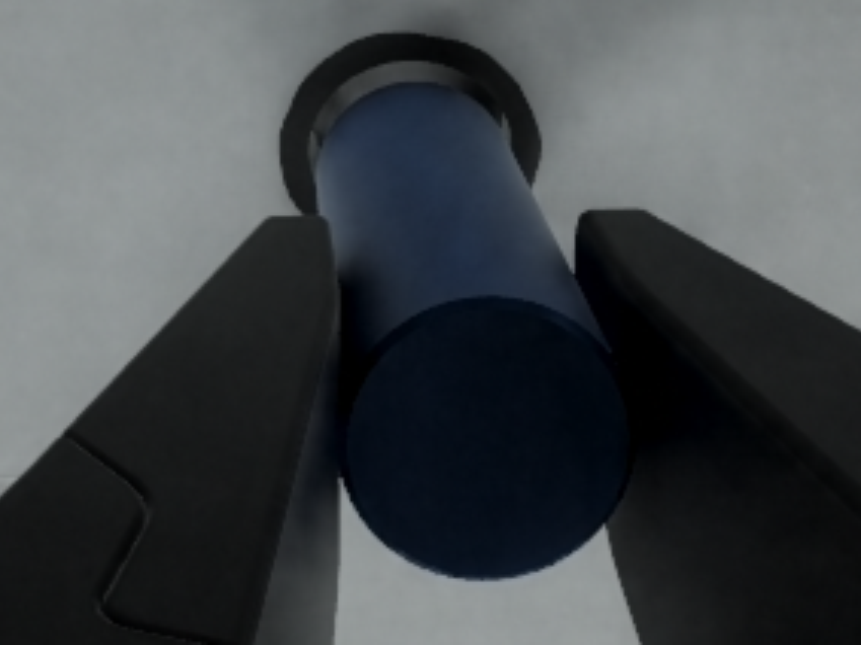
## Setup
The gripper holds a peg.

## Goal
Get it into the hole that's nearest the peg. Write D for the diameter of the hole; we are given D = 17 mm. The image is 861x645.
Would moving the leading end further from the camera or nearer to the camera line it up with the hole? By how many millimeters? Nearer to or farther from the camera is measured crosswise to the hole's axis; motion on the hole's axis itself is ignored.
0.1 mm further
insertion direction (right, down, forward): [0.01, -0.36, 0.93]
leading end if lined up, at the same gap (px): (412, 176)
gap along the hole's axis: 4.0 mm
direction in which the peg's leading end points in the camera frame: [-0.02, -0.13, 0.99]
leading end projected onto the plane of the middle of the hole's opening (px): (412, 151)
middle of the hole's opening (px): (410, 152)
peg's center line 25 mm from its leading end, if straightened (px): (430, 357)
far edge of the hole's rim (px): (418, 241)
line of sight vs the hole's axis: 29°
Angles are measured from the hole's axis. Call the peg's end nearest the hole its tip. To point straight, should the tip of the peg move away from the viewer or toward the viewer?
toward
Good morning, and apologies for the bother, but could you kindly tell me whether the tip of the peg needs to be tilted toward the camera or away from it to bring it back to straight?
Toward
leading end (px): (414, 175)
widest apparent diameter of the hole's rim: 204 px
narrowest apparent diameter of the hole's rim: 179 px
